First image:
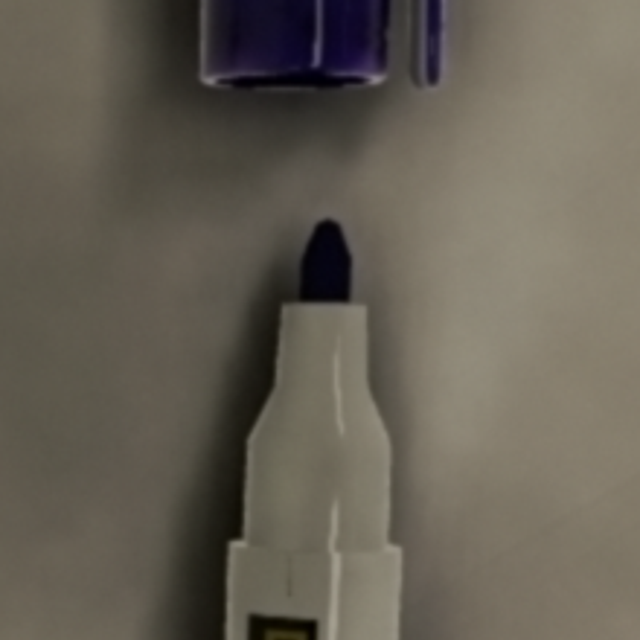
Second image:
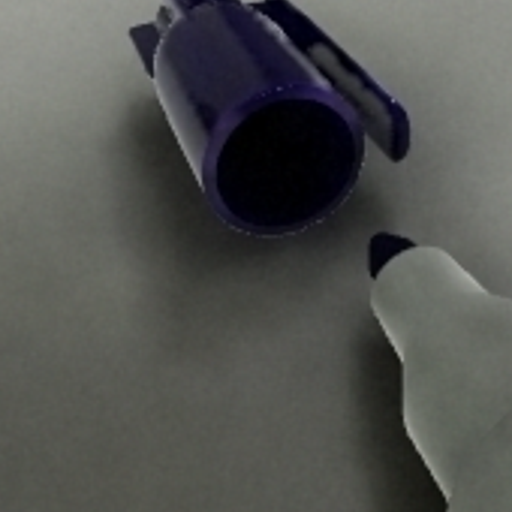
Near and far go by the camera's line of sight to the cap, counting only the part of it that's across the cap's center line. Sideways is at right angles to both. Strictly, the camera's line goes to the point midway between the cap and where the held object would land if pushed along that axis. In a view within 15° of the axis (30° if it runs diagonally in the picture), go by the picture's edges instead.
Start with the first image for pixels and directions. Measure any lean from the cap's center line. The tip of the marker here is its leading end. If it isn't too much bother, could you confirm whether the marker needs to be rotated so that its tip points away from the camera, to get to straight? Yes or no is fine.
No

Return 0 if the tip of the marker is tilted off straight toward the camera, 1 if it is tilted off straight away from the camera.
1

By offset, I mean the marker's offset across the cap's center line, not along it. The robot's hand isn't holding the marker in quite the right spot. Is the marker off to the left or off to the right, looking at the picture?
It's off to the right.

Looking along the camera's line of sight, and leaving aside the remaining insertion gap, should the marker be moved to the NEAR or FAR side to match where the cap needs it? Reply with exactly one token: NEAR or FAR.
NEAR
